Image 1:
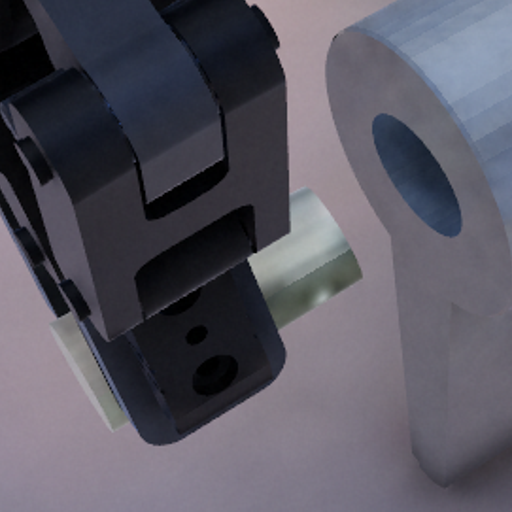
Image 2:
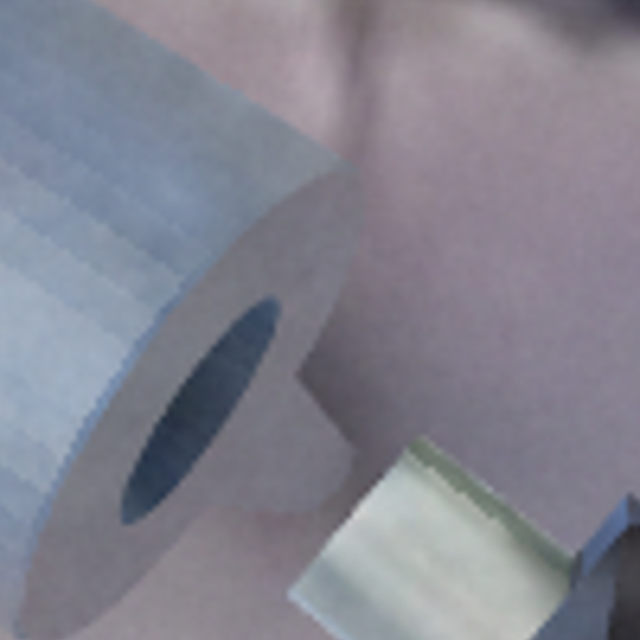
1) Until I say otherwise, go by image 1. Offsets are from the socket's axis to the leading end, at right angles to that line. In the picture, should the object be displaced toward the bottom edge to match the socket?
No
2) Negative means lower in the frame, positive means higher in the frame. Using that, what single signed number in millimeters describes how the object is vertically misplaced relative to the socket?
-1 mm
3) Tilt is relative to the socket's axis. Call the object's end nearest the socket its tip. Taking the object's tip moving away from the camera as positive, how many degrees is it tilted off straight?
-10°
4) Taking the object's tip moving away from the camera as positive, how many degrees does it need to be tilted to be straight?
10°
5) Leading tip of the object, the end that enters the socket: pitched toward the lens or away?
Toward the lens
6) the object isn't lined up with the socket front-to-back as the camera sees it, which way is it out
back, away from the camera
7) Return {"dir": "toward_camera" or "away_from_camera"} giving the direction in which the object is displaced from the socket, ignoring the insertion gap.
{"dir": "away_from_camera"}
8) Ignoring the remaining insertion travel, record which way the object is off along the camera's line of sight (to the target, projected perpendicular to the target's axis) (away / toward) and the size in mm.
Away, 1 mm
